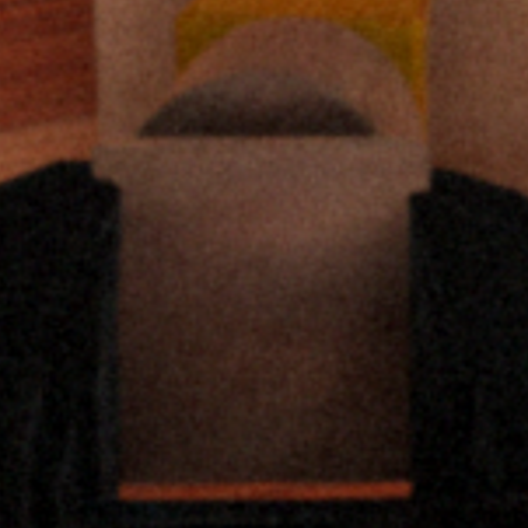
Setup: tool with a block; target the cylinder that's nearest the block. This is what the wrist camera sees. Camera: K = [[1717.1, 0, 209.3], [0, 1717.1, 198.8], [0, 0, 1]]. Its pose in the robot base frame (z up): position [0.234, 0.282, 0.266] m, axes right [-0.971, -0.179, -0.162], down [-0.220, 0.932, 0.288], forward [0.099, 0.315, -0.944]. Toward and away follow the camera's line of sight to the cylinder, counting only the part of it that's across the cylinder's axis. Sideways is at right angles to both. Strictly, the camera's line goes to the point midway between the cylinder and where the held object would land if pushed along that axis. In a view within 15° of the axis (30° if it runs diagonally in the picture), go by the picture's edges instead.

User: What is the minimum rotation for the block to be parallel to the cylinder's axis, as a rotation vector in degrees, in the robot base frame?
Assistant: [-13, 6, 0]

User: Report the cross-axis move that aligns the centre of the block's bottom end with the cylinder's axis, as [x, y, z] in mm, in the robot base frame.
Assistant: [1.8, -5.2, 0.0]

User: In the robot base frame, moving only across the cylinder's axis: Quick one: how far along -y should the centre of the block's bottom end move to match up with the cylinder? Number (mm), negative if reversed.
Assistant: +5.2

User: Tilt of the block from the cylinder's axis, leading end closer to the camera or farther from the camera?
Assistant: farther

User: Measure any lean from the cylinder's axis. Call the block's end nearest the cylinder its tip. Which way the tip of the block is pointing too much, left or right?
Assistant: It points too much to the left.

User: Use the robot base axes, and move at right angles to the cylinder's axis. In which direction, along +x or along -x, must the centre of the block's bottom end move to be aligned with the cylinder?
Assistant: +x

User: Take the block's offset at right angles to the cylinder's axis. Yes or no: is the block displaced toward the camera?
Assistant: No

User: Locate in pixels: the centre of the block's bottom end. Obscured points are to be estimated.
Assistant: (259, 292)

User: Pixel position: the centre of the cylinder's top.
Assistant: (259, 220)

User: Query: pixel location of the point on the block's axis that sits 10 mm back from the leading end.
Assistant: (262, 308)

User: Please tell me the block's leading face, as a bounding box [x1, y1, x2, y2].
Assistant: [103, 135, 414, 447]

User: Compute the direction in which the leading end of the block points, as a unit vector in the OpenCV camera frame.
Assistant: [0.01, -0.09, 1.00]

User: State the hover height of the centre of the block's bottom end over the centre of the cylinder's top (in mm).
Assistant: 5.5

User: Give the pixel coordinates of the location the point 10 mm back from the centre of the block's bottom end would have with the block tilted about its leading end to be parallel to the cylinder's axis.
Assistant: (244, 330)

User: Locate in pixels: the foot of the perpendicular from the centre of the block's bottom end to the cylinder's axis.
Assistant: (251, 238)
